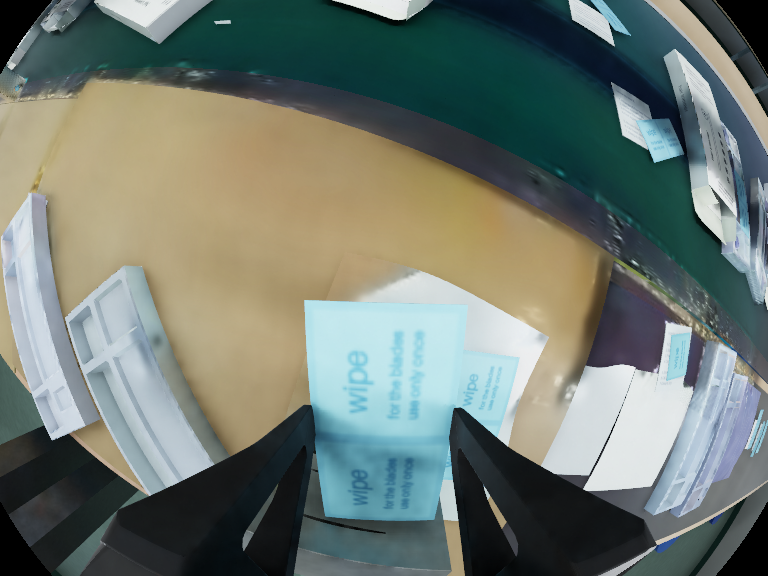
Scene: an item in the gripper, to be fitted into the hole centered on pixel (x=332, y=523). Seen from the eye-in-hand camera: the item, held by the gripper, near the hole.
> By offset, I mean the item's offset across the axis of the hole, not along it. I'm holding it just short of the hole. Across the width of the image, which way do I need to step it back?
To the left.
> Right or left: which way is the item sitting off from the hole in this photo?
right
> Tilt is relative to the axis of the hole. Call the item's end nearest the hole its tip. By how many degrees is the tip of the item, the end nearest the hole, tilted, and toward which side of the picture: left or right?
15° to the right
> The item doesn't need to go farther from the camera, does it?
No, it doesn't.
